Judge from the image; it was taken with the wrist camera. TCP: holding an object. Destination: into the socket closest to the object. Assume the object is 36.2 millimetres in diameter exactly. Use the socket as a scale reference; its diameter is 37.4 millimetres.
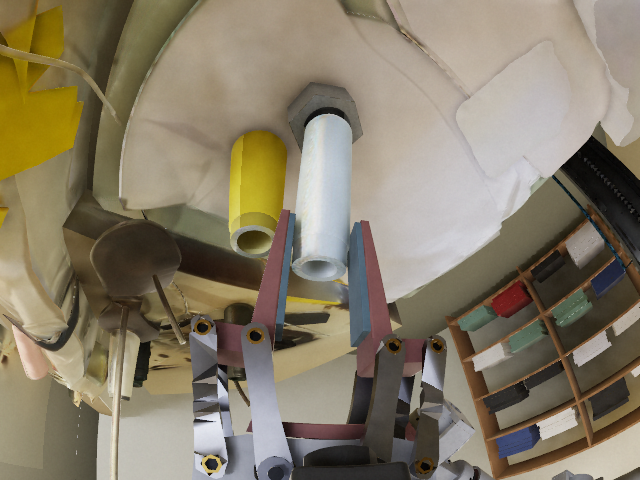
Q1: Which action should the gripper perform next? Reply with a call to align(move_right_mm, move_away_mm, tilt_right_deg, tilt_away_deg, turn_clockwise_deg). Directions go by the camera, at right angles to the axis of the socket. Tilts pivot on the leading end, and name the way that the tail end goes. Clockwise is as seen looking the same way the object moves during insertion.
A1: align(0.0, -0.8, 13, -4, 0)
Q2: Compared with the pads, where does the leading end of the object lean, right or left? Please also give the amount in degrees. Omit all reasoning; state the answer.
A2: 1° right
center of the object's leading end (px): (328, 132)
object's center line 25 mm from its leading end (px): (327, 151)
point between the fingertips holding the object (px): (322, 231)
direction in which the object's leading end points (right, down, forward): [0.06, -0.82, 0.56]
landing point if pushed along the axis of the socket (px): (327, 129)
